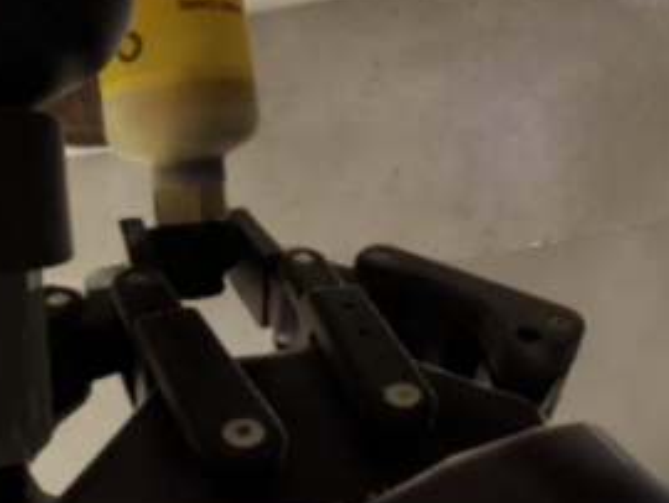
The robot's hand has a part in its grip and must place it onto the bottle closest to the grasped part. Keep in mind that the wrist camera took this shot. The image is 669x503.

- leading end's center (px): [187, 224]
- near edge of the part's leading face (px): [187, 227]
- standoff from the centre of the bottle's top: 1 mm
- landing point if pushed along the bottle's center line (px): [187, 221]
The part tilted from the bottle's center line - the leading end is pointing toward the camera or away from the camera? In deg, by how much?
away, 1°
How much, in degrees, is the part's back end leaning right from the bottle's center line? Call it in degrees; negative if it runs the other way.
0
